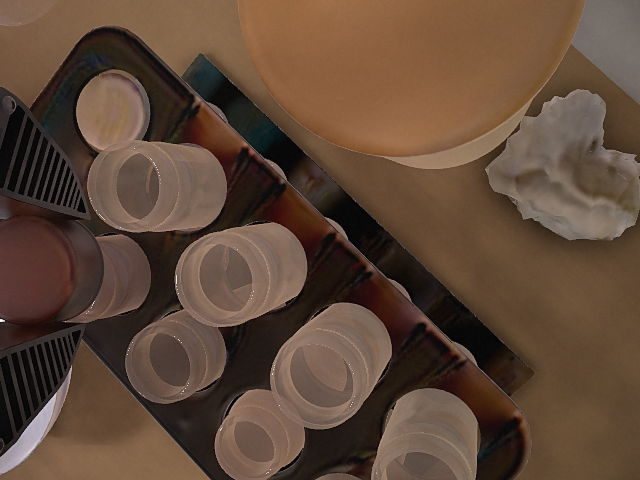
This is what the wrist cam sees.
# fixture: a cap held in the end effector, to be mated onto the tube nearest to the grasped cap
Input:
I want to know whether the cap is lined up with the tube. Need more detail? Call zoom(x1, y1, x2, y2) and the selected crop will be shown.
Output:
zoom(0, 130, 280, 410)
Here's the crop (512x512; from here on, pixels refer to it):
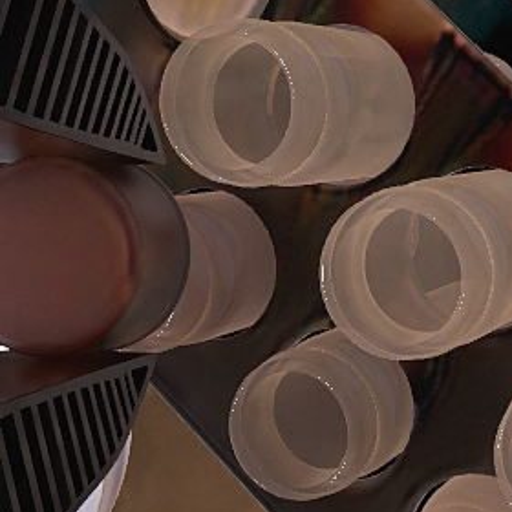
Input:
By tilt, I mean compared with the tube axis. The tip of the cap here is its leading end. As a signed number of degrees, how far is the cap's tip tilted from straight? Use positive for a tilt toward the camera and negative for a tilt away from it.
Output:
-8°
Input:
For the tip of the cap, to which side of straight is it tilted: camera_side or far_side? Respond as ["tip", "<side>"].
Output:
["tip", "far_side"]
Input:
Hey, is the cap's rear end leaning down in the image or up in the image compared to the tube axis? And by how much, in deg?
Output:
up, 4°
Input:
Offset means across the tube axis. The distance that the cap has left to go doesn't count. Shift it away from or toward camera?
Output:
Away
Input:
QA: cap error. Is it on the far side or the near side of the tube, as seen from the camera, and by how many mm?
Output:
Near side, 13.1 mm
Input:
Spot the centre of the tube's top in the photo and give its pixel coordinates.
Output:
(119, 283)
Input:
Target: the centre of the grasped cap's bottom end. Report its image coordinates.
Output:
(99, 253)
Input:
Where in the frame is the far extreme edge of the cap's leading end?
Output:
(9, 270)
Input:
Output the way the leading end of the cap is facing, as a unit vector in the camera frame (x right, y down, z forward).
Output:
[0.12, 0.02, 0.99]
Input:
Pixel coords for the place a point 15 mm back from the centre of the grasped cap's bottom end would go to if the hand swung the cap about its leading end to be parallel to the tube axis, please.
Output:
(31, 265)
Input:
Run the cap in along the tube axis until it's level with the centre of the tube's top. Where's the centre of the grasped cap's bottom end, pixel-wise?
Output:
(175, 240)
